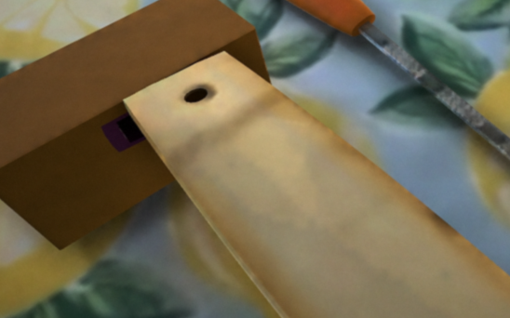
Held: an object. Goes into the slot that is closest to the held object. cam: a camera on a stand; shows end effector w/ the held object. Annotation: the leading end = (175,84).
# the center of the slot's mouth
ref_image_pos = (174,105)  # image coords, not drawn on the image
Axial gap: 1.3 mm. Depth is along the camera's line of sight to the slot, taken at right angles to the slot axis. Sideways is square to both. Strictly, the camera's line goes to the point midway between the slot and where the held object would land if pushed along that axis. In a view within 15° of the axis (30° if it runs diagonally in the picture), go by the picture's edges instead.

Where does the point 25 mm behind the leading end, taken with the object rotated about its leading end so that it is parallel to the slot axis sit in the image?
(226,139)
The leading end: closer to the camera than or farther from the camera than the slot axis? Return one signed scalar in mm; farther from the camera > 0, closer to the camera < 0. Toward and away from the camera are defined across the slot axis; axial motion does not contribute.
-5
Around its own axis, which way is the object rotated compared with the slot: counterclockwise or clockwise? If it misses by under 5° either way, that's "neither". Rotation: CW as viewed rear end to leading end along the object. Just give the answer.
neither
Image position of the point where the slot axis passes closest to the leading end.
(176,108)
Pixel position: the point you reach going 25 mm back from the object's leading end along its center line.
(224,132)
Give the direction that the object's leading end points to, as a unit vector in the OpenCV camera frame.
[-0.58, -0.54, 0.61]
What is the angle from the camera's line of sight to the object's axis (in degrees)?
30
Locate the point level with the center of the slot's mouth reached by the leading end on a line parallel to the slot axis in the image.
(173,82)
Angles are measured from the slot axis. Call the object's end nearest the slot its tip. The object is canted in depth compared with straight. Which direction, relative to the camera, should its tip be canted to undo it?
Toward the camera
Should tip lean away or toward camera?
toward
